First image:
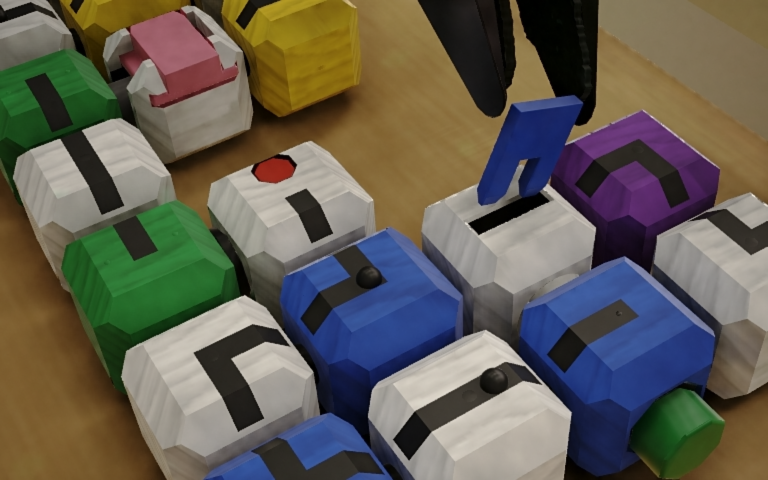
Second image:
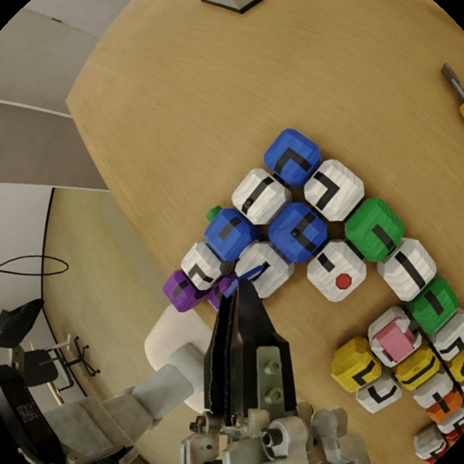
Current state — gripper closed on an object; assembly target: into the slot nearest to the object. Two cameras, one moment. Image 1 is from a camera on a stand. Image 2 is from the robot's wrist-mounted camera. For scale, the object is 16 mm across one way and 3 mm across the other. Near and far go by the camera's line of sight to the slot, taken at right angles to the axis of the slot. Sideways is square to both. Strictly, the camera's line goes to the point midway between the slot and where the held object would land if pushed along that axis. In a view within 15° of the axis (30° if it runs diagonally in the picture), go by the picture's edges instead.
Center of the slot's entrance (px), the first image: (509, 210)
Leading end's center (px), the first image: (506, 199)
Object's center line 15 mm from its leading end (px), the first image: (534, 135)
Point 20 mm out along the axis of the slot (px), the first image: (512, 130)
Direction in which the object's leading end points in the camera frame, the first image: [-0.27, 0.75, 0.60]
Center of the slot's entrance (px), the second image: (258, 272)
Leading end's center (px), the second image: (257, 273)
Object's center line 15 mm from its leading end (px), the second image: (240, 283)
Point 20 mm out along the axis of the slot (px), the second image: (244, 281)
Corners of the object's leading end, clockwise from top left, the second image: (262, 264), (265, 266), (252, 281), (250, 279)
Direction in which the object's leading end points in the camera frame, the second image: [0.68, -0.23, 0.70]
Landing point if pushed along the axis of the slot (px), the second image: (259, 272)
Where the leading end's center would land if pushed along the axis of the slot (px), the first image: (506, 211)

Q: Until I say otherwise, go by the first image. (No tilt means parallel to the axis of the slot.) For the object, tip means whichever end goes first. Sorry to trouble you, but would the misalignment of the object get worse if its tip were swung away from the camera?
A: No

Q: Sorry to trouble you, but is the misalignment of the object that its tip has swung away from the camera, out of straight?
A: No

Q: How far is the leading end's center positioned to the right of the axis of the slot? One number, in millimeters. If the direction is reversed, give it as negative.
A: -0.5

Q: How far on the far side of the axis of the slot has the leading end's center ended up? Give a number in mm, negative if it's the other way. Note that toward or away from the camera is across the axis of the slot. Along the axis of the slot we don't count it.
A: -0.4
